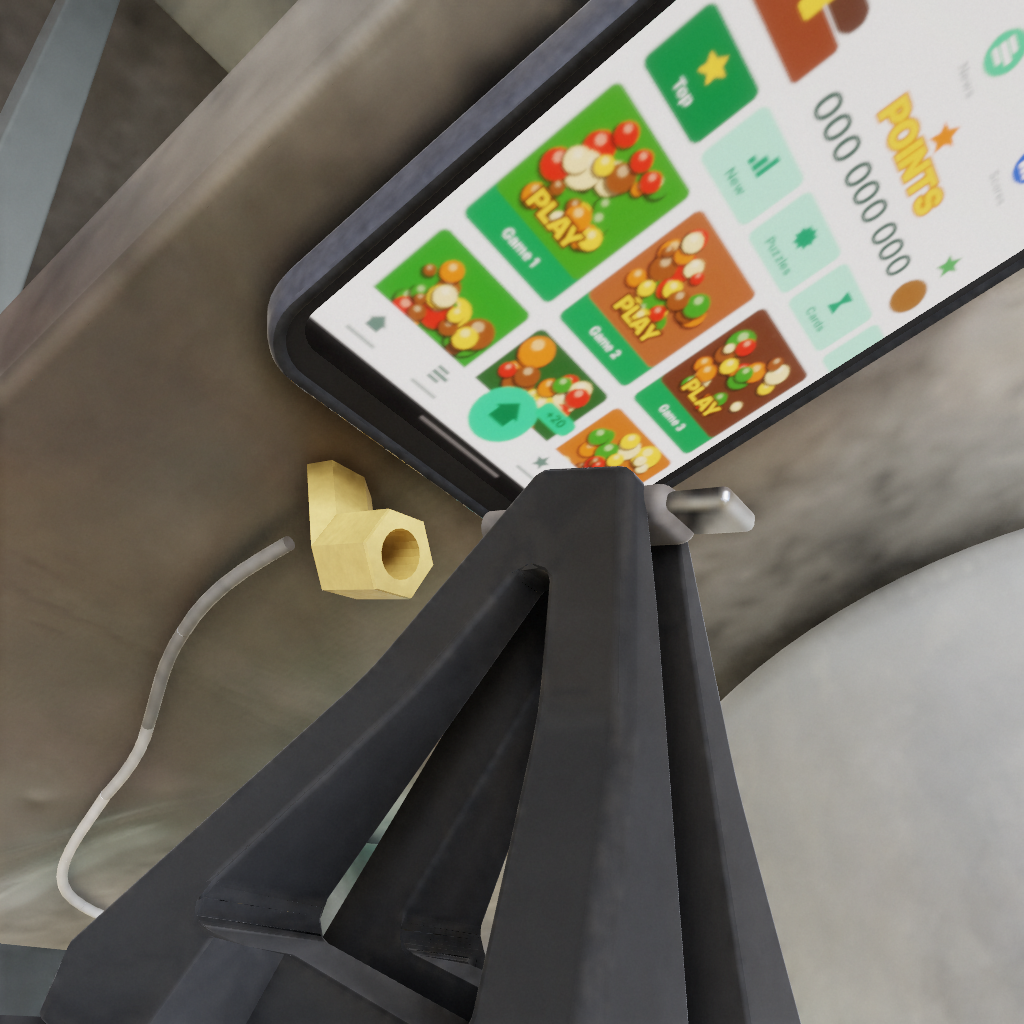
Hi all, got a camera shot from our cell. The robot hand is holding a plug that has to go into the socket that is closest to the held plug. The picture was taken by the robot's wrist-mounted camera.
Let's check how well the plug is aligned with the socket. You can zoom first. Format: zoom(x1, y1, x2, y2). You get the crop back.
zoom(270, 380, 560, 670)
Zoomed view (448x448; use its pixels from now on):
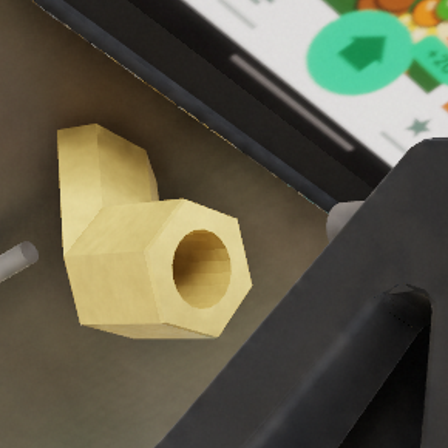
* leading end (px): (343, 228)
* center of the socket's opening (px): (202, 269)
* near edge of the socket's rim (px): (172, 271)
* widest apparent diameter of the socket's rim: 79 px
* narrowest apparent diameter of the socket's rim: 58 px
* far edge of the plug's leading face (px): (360, 228)
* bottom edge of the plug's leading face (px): (345, 255)
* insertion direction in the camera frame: [-0.77, 0.07, 0.64]
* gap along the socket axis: 25.9 mm
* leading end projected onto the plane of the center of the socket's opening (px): (154, 242)
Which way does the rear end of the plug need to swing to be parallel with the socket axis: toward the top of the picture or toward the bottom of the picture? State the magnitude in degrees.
0°
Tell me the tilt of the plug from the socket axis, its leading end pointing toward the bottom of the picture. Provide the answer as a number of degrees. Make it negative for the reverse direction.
0
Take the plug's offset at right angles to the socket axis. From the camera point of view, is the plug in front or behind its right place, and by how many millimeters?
In front, 6.4 mm
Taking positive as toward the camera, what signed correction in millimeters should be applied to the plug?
-6.4 mm
